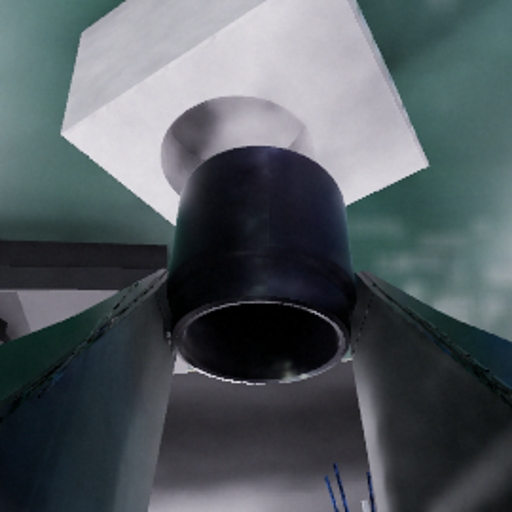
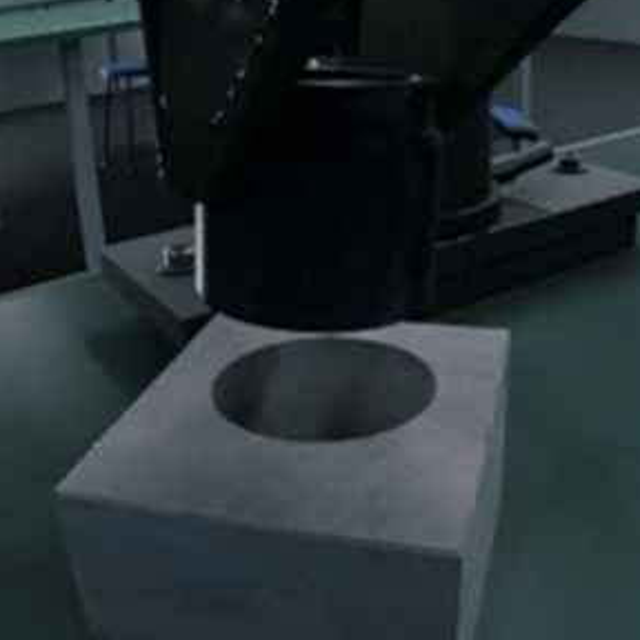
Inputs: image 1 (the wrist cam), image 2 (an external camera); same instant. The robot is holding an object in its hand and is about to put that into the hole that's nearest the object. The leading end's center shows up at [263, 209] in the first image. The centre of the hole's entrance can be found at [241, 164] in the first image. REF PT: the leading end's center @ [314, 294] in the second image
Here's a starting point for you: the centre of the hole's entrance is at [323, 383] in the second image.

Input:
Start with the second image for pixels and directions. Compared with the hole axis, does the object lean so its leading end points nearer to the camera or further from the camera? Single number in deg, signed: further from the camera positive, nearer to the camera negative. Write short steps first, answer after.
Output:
If it were straight, the object would be seen about 67° from end-on
It's seen about 71° from end-on
Its rear end leans 71 - 67 = 4° further from the camera, so its leading end points nearer to the camera
=> -4

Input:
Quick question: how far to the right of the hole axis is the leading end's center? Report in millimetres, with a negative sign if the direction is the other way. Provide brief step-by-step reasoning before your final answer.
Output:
Leading end at [314, 294], hole at [323, 383]
Gap along the axis ≈ 19.6 mm
Pushed straight in, it lands at [320, 398]
Its miss has a component of 4.2 px to the left
Scale that way ≈ 5.67 px/mm
Offset = 4.2 / 5.67 = 0.7 mm
=> -0.7

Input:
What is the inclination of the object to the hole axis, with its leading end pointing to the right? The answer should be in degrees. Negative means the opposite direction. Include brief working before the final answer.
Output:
Leading end at [314, 294]
30 mm back along its center line: [318, 112]
If it were straight, that would be at [303, 114]
The difference has a component of 15.2 px to the right
At about 6.48 px/mm, that's 15.2 / 6.48 = 2.3 mm
Its rear end leans asin(2.3 / 30) = 4° that way, so its leading end points to the left
=> -4

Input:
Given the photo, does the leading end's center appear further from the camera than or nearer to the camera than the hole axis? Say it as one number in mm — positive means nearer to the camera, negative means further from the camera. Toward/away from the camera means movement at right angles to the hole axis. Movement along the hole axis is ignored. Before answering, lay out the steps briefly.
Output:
The second image: leading end at [314, 294], hole at [323, 383]
The first image: leading end at [263, 209], hole at [241, 164]
Let g be the gap along the axis, d the offset away from the second image's camera, and s the offset to the right in the second image
s ≈ -0.7 mm
In the second image it looks 14.7 mm out along the axis: 0.88 g + 0.48 d = 14.7
In the first image it looks 4.1 mm across the axis (right is positive): -0.68 d - 0.73 s = 4.1
Solving: g = 19.6 mm, d = -5.3 mm
=> 5.3
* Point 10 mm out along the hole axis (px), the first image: [244, 191]
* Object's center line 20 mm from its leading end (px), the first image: [264, 279]
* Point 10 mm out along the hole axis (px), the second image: [320, 333]
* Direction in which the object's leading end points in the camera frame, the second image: [-0.02, 0.95, 0.30]
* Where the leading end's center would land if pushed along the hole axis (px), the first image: [256, 152]

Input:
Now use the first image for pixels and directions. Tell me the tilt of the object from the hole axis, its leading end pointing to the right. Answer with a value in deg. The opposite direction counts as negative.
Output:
6

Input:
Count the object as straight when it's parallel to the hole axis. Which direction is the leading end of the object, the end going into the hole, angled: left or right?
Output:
right

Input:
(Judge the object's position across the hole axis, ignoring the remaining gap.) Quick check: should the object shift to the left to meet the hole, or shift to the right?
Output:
It should shift to the left.
